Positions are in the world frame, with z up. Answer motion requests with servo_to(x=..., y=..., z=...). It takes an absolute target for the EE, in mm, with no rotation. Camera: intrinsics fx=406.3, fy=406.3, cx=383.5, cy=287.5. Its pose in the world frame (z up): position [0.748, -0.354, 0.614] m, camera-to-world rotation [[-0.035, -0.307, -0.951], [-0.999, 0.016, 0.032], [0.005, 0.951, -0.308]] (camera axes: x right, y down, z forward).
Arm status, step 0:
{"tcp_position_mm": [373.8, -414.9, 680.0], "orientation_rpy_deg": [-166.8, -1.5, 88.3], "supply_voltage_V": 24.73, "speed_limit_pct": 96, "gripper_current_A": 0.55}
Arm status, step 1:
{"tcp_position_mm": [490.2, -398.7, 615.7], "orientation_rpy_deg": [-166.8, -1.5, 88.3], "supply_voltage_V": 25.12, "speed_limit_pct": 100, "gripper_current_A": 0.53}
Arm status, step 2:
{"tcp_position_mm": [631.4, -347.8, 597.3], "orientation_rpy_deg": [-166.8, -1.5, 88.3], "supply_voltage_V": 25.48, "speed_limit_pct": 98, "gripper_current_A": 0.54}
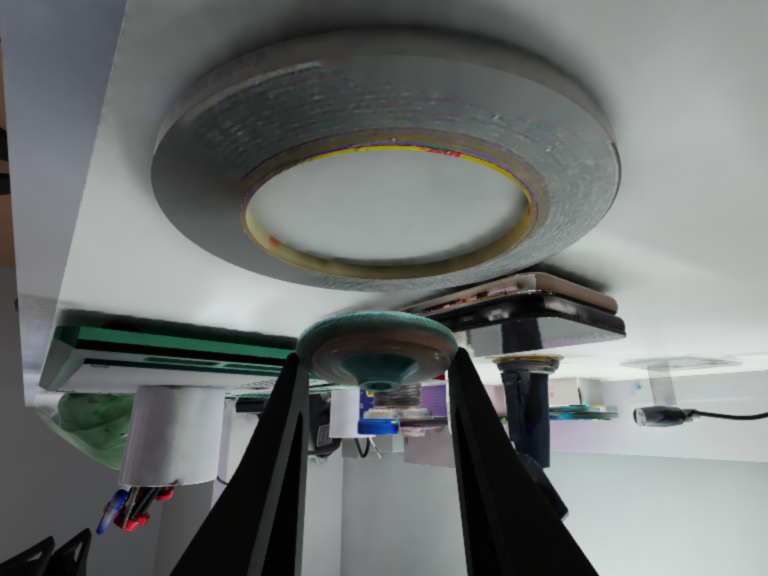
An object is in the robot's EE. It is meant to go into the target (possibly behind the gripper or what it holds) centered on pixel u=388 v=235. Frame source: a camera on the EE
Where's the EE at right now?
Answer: [631.4, -347.8, 597.3]

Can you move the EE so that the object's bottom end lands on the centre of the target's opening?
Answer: servo_to(x=635.5, y=-351.3, z=567.7)

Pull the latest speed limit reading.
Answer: 98%

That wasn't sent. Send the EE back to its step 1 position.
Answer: servo_to(x=490.2, y=-398.7, z=615.7)
